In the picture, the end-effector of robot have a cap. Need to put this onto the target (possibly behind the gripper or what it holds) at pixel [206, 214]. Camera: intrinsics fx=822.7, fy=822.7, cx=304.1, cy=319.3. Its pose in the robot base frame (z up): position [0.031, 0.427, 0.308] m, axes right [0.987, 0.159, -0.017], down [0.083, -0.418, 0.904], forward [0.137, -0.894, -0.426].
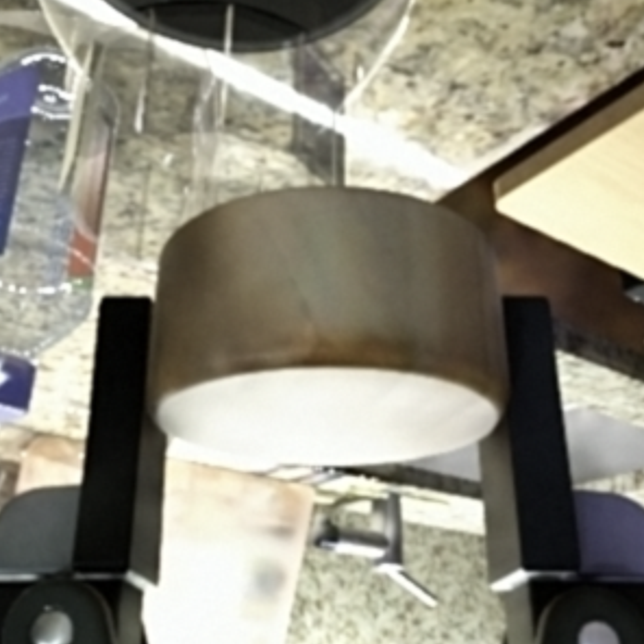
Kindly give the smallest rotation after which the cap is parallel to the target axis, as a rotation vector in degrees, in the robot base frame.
[-2, -1, 0]

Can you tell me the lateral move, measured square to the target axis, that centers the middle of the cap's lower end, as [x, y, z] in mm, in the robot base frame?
[-18.3, -0.7, 0.0]

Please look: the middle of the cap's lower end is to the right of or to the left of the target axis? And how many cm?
1.8 cm right

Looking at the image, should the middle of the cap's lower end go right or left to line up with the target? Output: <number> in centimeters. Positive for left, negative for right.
1.8

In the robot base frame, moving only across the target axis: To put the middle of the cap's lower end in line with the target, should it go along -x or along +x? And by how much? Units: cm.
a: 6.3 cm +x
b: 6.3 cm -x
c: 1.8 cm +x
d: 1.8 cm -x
d

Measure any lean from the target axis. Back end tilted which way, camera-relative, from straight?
Away from the camera.

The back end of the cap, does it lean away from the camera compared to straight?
Yes

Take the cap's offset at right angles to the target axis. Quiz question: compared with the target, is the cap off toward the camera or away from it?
Away from it

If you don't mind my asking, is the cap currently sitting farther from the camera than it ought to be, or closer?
farther

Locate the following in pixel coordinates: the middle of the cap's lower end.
x=326, y=274

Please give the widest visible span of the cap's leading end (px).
338

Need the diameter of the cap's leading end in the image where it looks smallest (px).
155

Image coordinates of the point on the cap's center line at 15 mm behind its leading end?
x=327, y=369

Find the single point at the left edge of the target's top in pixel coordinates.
x=61, y=206

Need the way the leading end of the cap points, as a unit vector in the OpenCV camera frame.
[0.01, -0.92, 0.40]

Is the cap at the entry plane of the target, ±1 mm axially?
no

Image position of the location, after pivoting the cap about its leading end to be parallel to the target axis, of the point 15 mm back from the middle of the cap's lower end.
x=326, y=368

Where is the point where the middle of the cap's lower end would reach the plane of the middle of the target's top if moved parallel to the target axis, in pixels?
x=327, y=223

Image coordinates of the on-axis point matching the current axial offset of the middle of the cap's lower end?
x=202, y=265

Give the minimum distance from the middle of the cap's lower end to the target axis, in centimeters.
1.8
